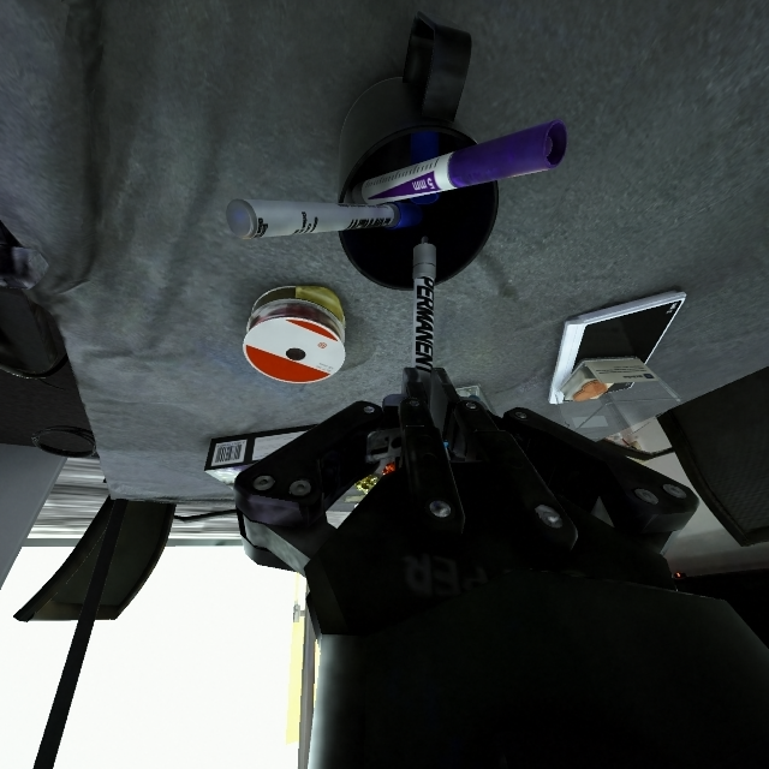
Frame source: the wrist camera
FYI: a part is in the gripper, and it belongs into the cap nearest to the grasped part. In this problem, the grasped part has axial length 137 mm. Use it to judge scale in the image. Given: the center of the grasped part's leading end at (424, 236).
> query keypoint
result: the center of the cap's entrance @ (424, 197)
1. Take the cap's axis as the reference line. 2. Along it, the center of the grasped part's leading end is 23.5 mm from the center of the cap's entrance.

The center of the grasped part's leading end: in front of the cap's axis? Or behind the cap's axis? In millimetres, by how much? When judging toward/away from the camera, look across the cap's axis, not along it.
5.1 mm in front

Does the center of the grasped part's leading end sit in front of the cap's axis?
Yes

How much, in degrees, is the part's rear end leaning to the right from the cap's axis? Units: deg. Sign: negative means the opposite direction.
-0.9

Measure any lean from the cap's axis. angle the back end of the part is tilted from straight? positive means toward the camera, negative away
+11.9°

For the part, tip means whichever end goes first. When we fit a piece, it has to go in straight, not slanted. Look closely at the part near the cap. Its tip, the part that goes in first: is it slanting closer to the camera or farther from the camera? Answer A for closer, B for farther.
B

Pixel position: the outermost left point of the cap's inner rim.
(412, 198)

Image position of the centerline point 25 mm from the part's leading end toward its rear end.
(424, 278)

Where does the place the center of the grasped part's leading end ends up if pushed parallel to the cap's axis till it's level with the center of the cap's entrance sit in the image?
(425, 193)

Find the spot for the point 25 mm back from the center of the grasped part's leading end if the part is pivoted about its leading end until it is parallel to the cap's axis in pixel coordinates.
(424, 281)
